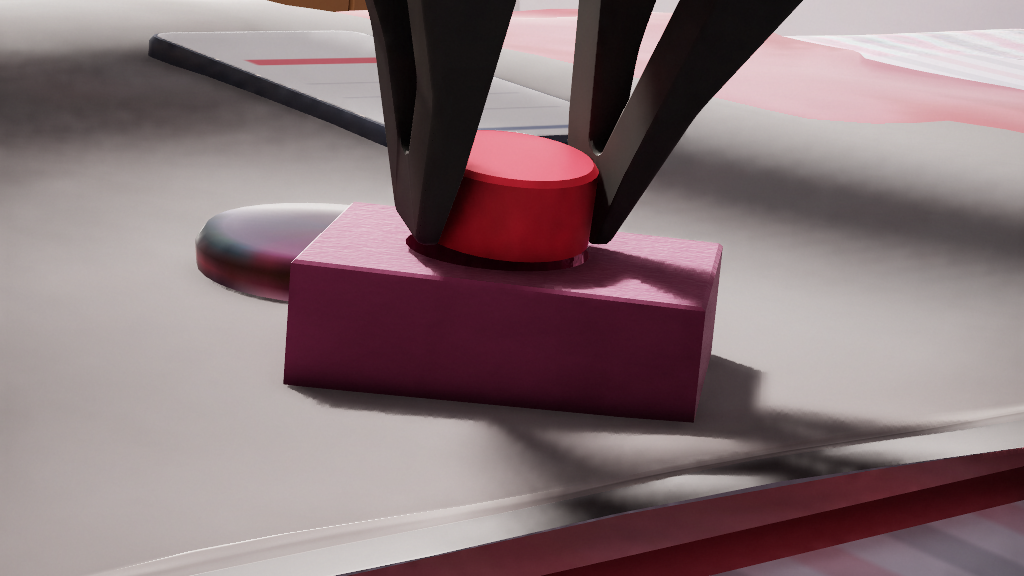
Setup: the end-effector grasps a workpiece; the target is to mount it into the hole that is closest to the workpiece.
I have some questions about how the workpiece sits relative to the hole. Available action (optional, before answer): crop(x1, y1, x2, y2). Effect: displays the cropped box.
crop(350, 130, 660, 440)
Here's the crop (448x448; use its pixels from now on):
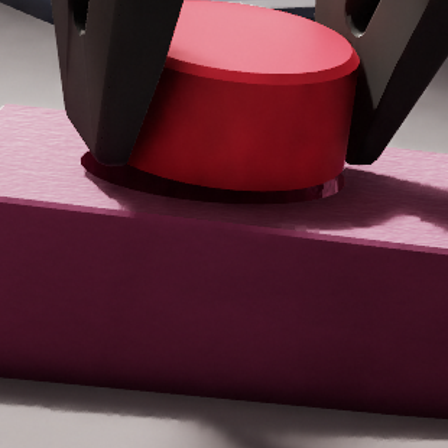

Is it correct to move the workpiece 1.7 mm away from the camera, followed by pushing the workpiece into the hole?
Not yet. Tilt the workpiece's rear end 2.6 degrees left and 5.3 degrees away from the camera, pivoting on its leading end. Then make that move, and slide it straight in.

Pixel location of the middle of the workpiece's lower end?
[220, 147]

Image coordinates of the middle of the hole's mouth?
[213, 170]

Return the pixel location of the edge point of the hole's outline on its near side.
[210, 202]

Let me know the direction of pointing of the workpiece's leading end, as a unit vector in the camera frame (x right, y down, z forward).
[-0.13, 0.93, 0.34]

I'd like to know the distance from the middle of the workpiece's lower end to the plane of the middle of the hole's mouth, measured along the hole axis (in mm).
3.3

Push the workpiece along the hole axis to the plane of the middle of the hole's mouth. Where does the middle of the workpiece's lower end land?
[217, 173]

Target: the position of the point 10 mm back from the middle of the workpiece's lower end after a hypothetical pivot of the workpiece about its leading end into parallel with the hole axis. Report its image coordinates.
[227, 65]
